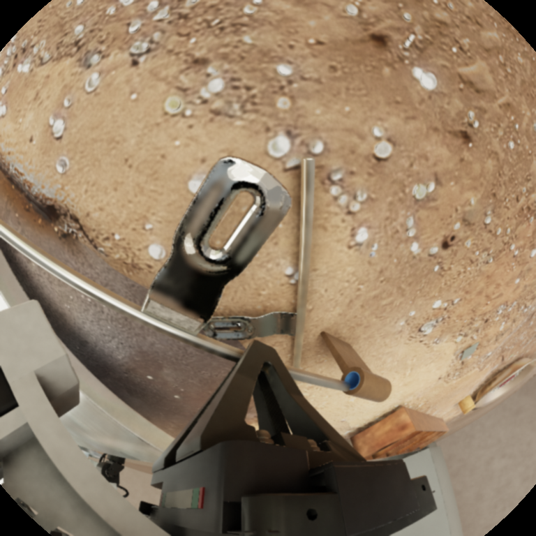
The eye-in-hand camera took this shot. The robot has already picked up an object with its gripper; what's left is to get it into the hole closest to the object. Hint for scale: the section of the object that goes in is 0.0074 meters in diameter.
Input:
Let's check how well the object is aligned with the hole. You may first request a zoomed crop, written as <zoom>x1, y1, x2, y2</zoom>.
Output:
<zoom>300, 330, 400, 430</zoom>
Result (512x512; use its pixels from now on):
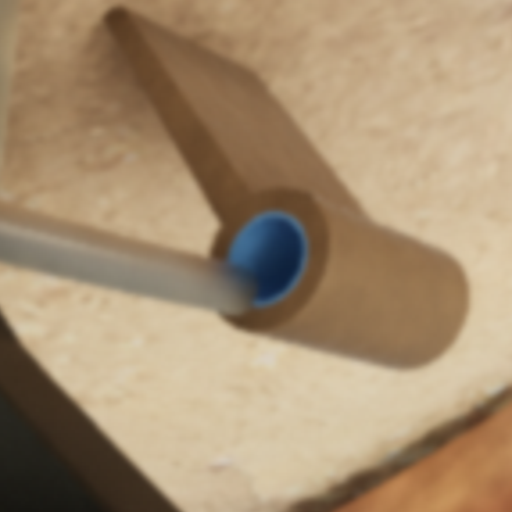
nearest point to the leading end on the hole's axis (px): (263, 257)
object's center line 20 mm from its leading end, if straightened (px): (154, 262)
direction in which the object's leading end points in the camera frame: [0.81, 0.45, 0.37]
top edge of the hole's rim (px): (282, 216)
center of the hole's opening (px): (266, 258)

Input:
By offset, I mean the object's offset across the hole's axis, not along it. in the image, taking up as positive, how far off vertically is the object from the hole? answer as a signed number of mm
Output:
-6 mm

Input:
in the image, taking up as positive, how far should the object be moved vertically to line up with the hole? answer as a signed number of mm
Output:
+6 mm

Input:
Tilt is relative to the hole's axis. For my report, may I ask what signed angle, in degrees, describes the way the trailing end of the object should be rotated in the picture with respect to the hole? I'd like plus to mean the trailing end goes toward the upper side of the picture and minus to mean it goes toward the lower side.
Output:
+3°
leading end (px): (242, 291)
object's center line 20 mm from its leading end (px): (150, 270)
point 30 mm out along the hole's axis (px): (132, 209)
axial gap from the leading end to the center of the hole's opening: 1 mm

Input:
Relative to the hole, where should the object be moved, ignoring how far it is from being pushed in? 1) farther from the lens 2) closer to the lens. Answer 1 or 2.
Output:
2

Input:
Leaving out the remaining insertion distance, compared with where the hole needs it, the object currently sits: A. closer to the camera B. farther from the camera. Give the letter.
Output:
B
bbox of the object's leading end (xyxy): [222, 266, 262, 316]

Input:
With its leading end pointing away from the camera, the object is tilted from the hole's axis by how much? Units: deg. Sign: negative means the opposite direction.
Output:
-1
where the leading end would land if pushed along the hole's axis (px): (244, 292)
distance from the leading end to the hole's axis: 6 mm
